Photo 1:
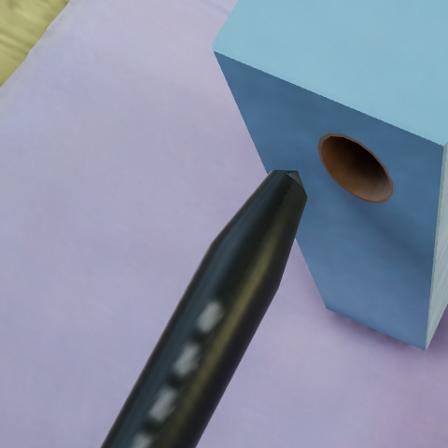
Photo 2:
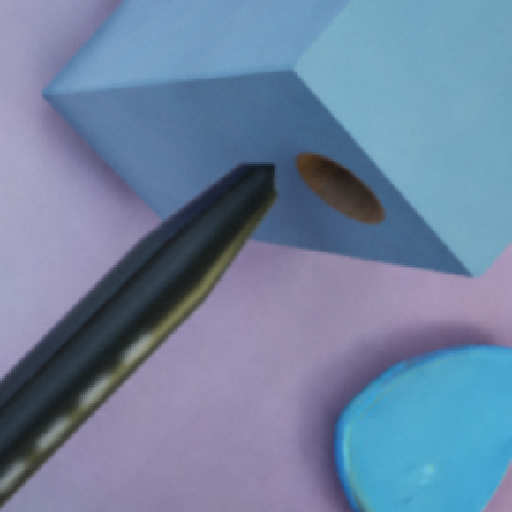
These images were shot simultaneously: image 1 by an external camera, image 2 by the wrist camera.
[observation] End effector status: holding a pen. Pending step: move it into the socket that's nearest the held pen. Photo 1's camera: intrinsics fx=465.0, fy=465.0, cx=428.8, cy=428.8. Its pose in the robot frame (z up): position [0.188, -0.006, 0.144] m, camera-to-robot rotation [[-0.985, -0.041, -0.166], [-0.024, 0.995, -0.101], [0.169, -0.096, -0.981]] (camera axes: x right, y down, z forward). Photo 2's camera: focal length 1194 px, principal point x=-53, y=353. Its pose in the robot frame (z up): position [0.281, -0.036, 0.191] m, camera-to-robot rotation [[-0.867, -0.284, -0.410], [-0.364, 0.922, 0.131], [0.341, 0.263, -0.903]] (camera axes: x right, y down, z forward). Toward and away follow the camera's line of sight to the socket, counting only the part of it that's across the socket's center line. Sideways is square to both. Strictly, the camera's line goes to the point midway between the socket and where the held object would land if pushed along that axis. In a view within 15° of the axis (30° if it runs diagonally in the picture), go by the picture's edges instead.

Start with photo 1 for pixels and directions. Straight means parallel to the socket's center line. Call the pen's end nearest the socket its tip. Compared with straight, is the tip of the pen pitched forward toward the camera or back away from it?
The tip is pitched forward toward the camera.
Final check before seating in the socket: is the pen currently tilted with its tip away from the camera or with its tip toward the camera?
It is tilted with its tip 4° toward the camera.
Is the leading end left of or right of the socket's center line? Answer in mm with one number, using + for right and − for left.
-7
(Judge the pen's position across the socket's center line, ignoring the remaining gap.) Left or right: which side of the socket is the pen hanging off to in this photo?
left
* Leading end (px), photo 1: x=297, y=170
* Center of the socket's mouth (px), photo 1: x=355, y=171
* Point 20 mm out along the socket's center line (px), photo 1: x=298, y=282
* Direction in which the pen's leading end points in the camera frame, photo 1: [0.43, -0.90, 0.10]
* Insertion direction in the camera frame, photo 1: [0.40, -0.91, 0.16]
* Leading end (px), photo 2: x=275, y=164
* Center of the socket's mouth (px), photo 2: x=339, y=188
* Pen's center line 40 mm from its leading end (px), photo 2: x=31, y=412
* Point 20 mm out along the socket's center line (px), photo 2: x=226, y=316
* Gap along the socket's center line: 4 mm
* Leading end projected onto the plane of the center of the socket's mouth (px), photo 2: x=295, y=140
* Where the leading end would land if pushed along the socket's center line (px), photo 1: x=307, y=151
